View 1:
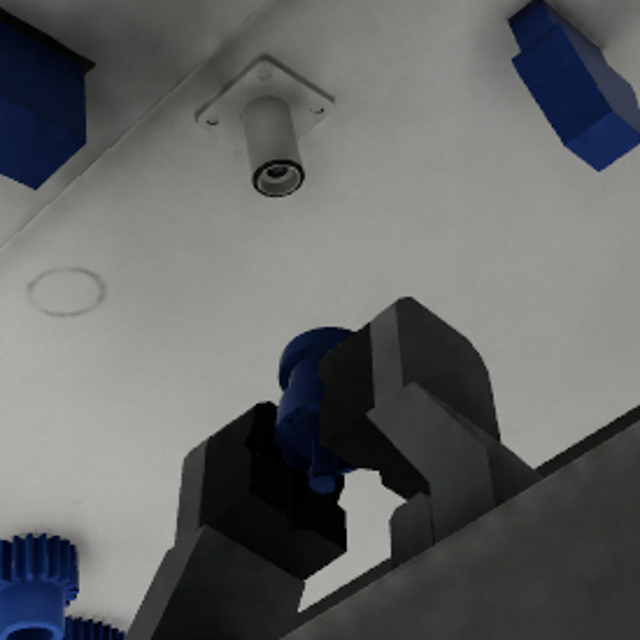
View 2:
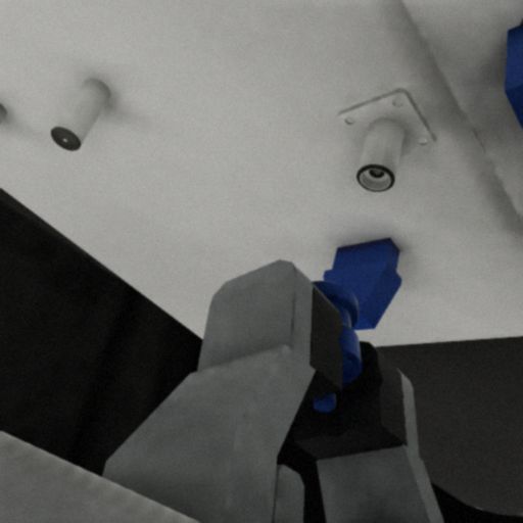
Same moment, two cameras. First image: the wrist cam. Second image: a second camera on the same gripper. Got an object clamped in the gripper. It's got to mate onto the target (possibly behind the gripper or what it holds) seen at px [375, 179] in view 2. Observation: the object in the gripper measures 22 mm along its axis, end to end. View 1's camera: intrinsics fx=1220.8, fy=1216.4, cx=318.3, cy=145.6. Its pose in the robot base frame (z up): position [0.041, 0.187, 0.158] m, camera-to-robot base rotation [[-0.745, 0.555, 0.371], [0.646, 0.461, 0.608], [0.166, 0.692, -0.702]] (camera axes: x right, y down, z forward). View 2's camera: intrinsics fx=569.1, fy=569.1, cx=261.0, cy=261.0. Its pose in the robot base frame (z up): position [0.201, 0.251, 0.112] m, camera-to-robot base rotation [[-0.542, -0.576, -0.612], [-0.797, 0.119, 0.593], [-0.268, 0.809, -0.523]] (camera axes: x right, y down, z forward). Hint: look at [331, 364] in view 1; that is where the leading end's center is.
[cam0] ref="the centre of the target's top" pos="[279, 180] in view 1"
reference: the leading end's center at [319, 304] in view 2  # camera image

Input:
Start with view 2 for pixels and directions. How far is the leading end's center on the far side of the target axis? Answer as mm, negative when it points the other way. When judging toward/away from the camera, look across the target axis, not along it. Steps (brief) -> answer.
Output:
View 2: leading end at [319, 304], target at [375, 179]
View 1: leading end at [331, 364], target at [279, 180]
Let g be the gap along the axis, d the offset away from view 2's camera, and s the offset to the right in view 2
s ≈ -5.2 mm
In view 2 it looks 25.5 mm out along the axis: 0.74 g + 0.67 d + 0.02 s = 25.5
In view 1 it looks 2.1 mm across the axis (right is positive): 1.0 d = 2.1
Solving: g = 32.7 mm, d = 2.1 mm
Answer: 2.1

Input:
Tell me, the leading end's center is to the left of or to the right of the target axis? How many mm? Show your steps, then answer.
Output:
Leading end at [319, 304], target at [375, 179]
Gap along the axis ≈ 32.6 mm
Pushed straight on, it lands at [350, 181]
Its miss has a component of 23.7 px left
Scale that way ≈ 4.53 px/mm
Offset = 23.7 / 4.53 = 5.2 mm
Answer: 5.2 mm left

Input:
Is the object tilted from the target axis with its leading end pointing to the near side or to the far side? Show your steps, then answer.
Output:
If it were straight, the object would be seen about 61° from end-on
It's seen about 51° from end-on
Its back end leans 61 - 51 = 10° to the near side, so its leading end points to the far side
Answer: far side

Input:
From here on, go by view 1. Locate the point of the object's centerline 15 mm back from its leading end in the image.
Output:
[327, 441]

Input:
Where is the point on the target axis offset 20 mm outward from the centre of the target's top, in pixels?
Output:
[298, 277]

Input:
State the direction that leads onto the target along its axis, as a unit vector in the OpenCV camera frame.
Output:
[-0.17, -0.69, 0.70]

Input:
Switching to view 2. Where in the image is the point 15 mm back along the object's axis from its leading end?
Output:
[323, 370]

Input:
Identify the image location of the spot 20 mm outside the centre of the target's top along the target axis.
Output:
[359, 252]

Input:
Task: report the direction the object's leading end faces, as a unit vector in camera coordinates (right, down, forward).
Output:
[0.03, -0.73, 0.68]

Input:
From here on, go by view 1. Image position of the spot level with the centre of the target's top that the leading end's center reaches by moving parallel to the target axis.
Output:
[296, 199]

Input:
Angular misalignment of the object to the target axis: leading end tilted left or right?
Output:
right

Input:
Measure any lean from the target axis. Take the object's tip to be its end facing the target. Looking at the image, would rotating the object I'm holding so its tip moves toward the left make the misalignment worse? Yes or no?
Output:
No
